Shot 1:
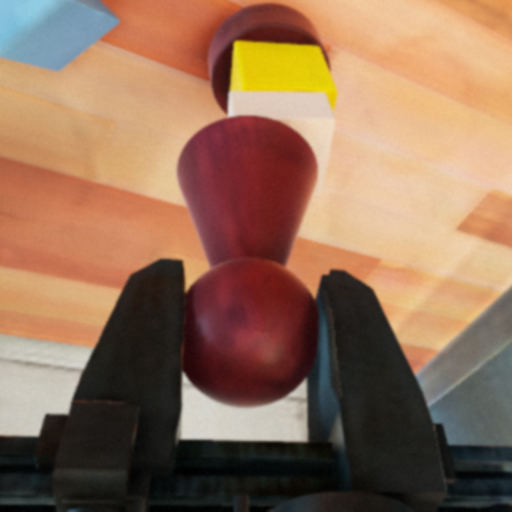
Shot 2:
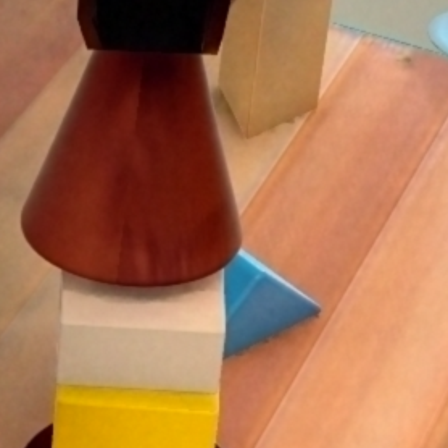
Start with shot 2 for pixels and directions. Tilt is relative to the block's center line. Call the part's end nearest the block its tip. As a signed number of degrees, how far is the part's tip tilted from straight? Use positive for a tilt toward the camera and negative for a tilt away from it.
+6°

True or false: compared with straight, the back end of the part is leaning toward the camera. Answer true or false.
false

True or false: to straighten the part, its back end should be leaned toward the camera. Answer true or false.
true

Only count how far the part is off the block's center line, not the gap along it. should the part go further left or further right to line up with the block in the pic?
further right

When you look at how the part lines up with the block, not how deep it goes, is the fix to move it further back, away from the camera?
No

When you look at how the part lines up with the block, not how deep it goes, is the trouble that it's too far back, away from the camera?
Yes
